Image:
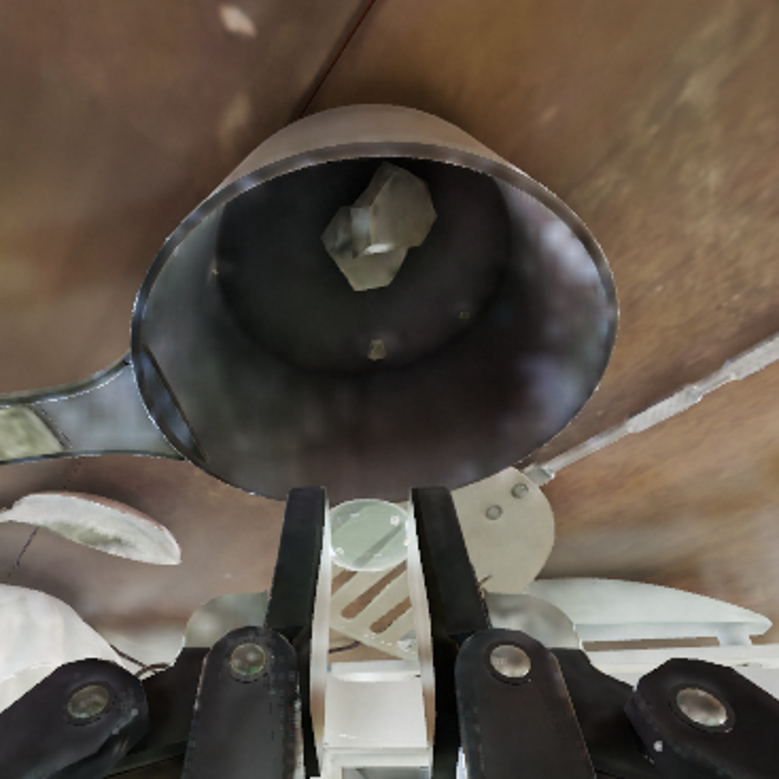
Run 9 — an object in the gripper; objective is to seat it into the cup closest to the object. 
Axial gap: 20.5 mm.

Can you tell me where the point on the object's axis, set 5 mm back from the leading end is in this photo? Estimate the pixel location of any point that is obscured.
[366, 542]
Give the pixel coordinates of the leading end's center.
[366, 520]
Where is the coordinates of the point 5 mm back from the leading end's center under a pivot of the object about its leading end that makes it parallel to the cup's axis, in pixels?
[366, 542]
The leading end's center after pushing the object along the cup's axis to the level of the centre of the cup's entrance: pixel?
[365, 440]
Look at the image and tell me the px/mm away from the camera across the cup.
3.9
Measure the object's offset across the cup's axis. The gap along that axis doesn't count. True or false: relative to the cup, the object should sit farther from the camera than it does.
False
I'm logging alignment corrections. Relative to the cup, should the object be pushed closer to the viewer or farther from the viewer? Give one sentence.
It should be pushed closer to the viewer.
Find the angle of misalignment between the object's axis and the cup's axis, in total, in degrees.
1 deg
